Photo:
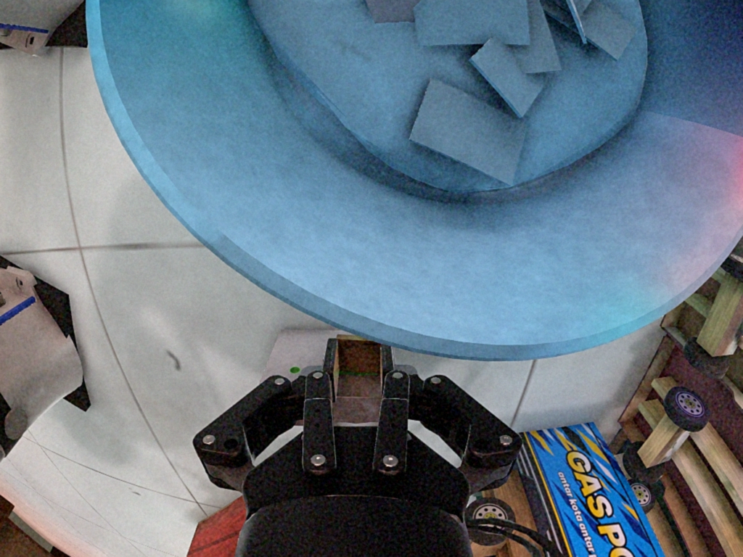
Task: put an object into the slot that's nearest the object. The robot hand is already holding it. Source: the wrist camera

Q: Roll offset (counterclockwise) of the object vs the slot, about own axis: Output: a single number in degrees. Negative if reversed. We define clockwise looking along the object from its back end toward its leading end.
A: -6
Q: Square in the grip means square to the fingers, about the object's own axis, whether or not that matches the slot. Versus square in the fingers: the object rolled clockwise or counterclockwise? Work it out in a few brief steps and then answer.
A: Across its leading end, its midline runs from (338, 368) to (382, 371)
Square in the fingers, that would run from (337, 370) to (382, 370)
So it's rolled about 7° clockwise
Final answer: Clockwise
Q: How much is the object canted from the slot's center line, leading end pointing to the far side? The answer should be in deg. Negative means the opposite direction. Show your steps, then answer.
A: Leading end at (360, 370)
20 mm back along its center line: (359, 343)
If it were straight, that would be at (359, 344)
The difference has a component of 1.1 px to the far side
At about 0.96 px/mm, that's 1.1 / 0.96 = 1.1 mm
Its back end leans asin(1.1 / 20) = 3° that way, so its leading end points to the near side
Final answer: -3
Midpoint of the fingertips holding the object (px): (359, 350)
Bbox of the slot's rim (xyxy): [337, 368, 383, 374]
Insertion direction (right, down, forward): [0.01, 0.91, 0.41]
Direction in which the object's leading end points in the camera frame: [0.00, 0.93, 0.36]
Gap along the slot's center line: 1.1 mm
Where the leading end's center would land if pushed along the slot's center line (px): (360, 371)
